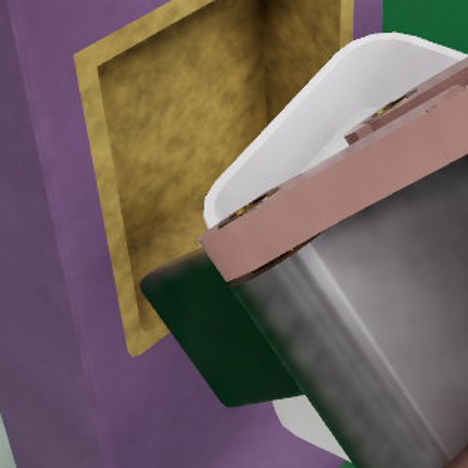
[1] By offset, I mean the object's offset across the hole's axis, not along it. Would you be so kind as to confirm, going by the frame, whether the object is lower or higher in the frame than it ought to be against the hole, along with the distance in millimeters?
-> Lower, 7 mm

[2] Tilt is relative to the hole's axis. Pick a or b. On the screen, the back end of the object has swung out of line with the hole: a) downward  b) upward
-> b

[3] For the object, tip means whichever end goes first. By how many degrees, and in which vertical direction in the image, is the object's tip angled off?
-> 7° down

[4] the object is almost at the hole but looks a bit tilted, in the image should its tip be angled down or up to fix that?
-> its tip should be angled up.

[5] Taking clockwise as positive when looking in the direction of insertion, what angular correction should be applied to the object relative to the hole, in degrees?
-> 10°
